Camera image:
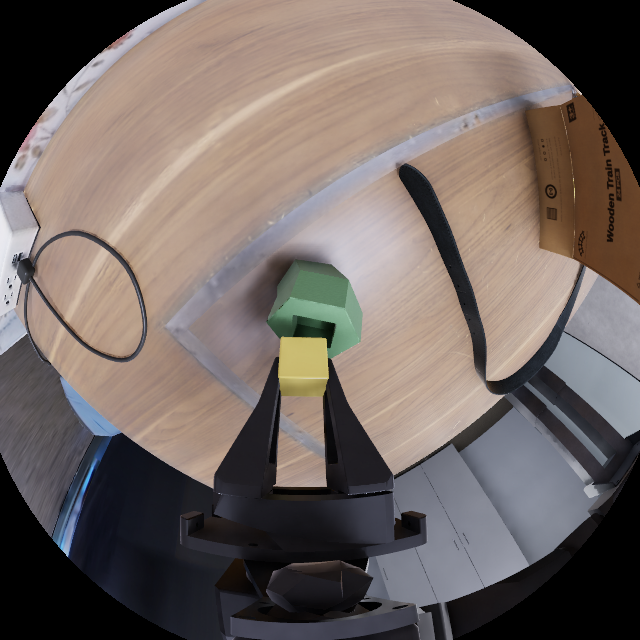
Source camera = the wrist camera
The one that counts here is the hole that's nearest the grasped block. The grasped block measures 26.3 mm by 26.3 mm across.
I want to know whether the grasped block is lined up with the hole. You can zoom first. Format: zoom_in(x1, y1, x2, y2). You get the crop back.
zoom_in(260, 310, 370, 420)
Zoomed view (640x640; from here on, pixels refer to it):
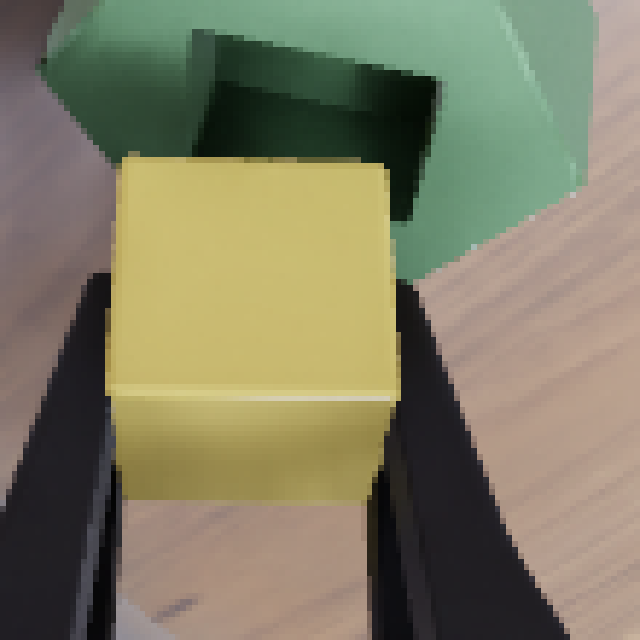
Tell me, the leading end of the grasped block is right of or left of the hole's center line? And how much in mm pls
3.4 mm left
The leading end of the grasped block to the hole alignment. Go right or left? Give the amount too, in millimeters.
3.4 mm right
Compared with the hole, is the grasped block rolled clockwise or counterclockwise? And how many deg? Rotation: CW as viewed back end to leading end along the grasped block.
1° counterclockwise
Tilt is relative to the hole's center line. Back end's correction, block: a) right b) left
b
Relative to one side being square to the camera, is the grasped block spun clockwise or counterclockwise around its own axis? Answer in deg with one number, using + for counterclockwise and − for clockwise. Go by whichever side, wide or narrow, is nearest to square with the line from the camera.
-2
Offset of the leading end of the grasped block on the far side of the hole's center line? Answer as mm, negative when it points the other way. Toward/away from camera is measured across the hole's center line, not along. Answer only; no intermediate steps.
0.0
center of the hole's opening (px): (306, 132)
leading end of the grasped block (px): (249, 228)
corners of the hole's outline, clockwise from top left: (189, 26), (447, 80), (409, 225), (184, 177)
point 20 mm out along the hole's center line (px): (269, 281)
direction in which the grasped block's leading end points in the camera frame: [-0.04, -0.77, 0.64]
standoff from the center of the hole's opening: 14.2 mm
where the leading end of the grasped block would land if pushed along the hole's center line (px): (277, 125)
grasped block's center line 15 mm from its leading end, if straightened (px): (217, 349)
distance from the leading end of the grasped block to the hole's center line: 3.4 mm
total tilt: 12°
